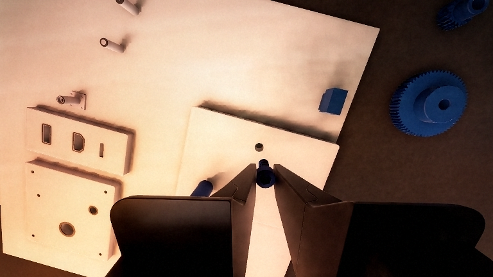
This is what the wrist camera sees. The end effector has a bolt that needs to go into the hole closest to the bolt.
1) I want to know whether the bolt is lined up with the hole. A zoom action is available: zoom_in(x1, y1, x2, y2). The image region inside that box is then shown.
zoom_in(200, 110, 300, 210)
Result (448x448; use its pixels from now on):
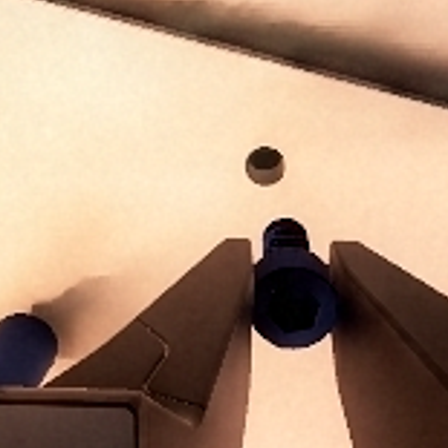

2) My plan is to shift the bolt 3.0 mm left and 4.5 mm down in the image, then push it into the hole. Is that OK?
No. That move goes the wrong way. Shift the bolt 3.0 mm left and 4.5 mm up in the image. Then slide it straight in.
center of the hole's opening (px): (265, 166)
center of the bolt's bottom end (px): (284, 238)
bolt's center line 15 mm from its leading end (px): (288, 271)
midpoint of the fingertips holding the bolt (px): (283, 273)
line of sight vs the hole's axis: 14 degrees
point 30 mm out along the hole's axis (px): (267, 206)

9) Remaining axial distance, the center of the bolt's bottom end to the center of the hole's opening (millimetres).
Unclear when looking along the axis: probably 27 to 44 mm. A look from the side would help.
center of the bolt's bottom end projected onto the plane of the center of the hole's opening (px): (278, 186)
